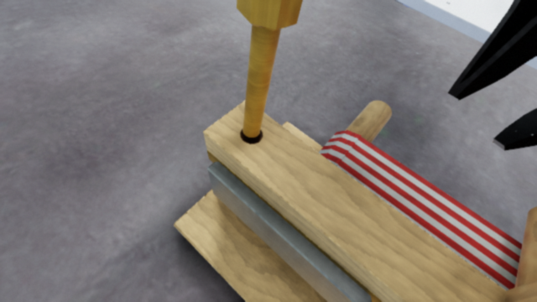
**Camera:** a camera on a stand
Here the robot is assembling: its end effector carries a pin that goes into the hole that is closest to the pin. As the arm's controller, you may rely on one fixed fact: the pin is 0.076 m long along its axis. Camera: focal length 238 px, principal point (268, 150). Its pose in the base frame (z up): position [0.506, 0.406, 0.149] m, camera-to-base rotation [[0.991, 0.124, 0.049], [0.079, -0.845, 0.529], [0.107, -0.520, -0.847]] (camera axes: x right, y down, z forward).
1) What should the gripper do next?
Tilt the pin's upper end 2.2° left and 2.4° to the far side, pivoting on its lower end. Then push it straight in.
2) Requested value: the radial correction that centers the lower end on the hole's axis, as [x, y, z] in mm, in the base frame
[0.3, 0.0, 0.0]
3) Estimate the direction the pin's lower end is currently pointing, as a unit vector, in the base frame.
[-0.04, 0.04, -1.00]
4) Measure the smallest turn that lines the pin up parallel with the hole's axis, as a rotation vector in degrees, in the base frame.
[-2, -2, 0]
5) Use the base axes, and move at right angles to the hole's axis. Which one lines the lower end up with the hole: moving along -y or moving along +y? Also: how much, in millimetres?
0.0 mm
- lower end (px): (251, 132)
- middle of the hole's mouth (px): (251, 134)
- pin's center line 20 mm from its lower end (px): (256, 92)
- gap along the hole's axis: 1.2 mm
